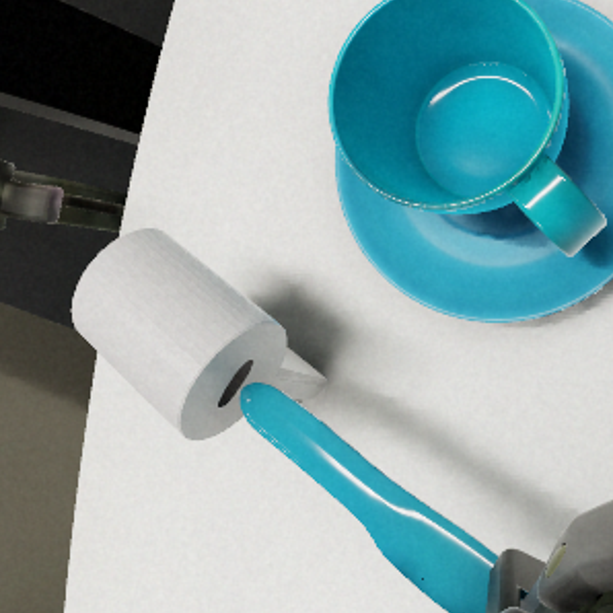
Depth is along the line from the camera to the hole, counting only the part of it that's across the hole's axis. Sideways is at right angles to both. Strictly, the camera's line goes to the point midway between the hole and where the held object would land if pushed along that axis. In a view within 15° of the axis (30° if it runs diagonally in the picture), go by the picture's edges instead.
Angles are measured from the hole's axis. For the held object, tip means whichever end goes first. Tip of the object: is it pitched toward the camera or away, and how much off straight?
Away, 7°
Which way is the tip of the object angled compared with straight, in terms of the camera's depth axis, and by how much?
Away from the camera, 7°
